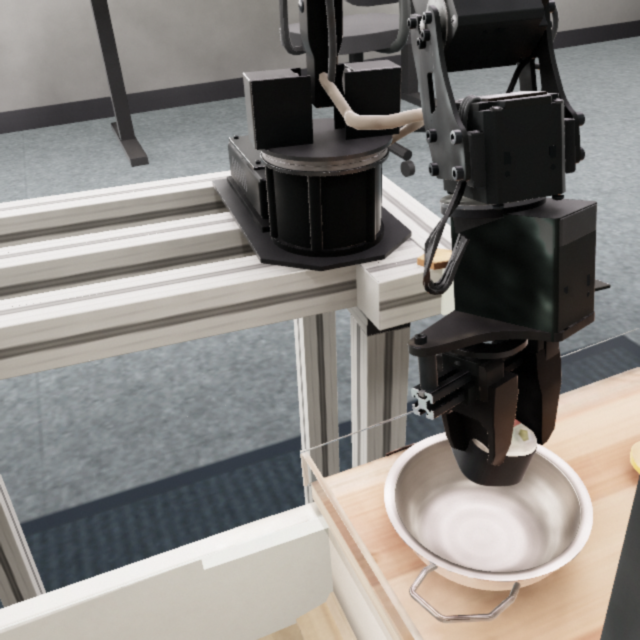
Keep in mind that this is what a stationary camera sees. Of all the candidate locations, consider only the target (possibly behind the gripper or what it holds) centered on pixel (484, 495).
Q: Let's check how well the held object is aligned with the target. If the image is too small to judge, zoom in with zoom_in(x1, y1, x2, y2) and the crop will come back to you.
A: zoom_in(340, 340, 640, 640)
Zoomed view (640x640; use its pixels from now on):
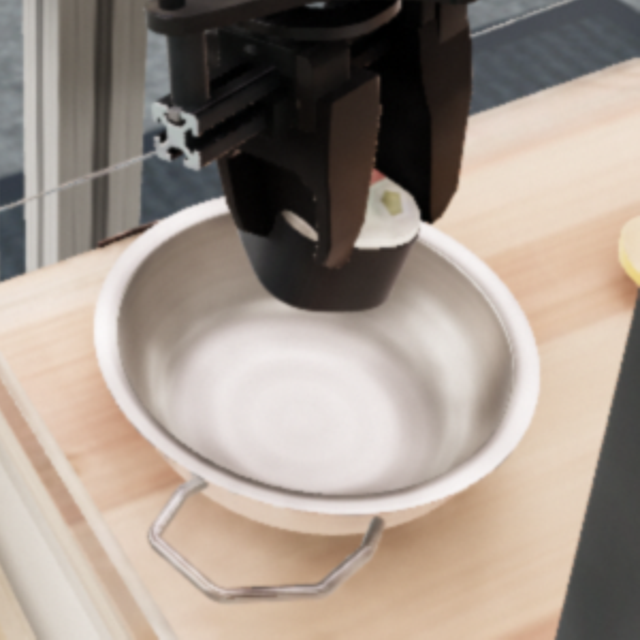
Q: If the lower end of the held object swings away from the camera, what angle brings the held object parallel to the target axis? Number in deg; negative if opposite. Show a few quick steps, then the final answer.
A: Lower end at (312,254)
10 mm back along its center line: (325,222)
If it were straight, that would be at (315,219)
The difference has a component of 1.3 px towards the camera
At about 3.18 px/mm, that's 1.3 / 3.18 = 0.4 mm
Its back end leans asin(0.4 / 10) = 2° that way, so its lower end points away from the camera
Answer: -2
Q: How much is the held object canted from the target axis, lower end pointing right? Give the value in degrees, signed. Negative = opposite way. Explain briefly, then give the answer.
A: Lower end at (312,254)
10 mm back along its center line: (325,222)
If it were straight, that would be at (315,219)
The difference has a component of 10.1 px right
At about 4.95 px/mm, that's 10.1 / 4.95 = 2.0 mm
Its back end leans asin(2.0 / 10) = 12° that way, so its lower end points left
Answer: -12
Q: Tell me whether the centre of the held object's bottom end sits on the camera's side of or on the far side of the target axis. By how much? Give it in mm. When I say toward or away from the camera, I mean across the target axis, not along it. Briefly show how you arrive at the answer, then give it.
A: Lower end at (312,254), target at (308,331)
Gap along the axis ≈ 23.0 mm
Pushed straight in, it lands at (305,332)
Its miss has a component of 1.0 px towards the camera
Scale that way ≈ 3.29 px/mm
Offset = 1.0 / 3.29 = 0.3 mm
Answer: camera's side, 0.3 mm
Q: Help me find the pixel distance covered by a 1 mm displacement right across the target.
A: 4.7
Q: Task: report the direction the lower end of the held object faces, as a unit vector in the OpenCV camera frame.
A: [-0.12, 0.80, 0.59]
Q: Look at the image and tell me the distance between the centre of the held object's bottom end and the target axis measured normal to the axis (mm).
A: 0.5 mm
